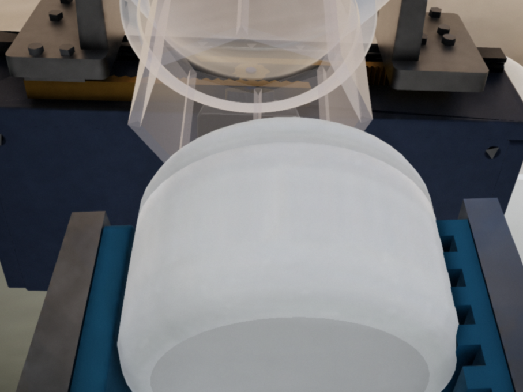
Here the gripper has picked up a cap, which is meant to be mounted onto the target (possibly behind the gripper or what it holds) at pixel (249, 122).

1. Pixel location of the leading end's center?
(285, 208)

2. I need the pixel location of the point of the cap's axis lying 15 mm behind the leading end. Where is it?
(288, 323)

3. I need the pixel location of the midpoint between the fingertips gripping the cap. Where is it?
(286, 258)

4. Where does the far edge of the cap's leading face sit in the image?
(282, 282)

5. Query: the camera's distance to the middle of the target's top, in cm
7.4 cm

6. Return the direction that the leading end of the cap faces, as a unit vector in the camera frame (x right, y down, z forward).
[-0.02, -0.74, 0.68]

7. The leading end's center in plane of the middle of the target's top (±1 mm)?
no

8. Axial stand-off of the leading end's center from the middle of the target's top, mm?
6 mm

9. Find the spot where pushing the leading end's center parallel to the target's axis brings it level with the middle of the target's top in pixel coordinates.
(284, 166)

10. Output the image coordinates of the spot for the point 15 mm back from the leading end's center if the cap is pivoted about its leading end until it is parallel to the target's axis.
(286, 328)

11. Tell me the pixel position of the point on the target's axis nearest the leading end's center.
(248, 166)

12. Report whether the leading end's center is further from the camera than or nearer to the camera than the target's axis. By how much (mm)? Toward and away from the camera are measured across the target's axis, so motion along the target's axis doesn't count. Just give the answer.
8 mm further

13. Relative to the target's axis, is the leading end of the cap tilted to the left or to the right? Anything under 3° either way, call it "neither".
neither

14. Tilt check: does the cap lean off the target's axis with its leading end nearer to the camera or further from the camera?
further

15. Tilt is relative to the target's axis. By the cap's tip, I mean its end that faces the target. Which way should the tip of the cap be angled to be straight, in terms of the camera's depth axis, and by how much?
Toward the camera, 5°

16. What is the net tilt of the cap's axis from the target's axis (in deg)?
5
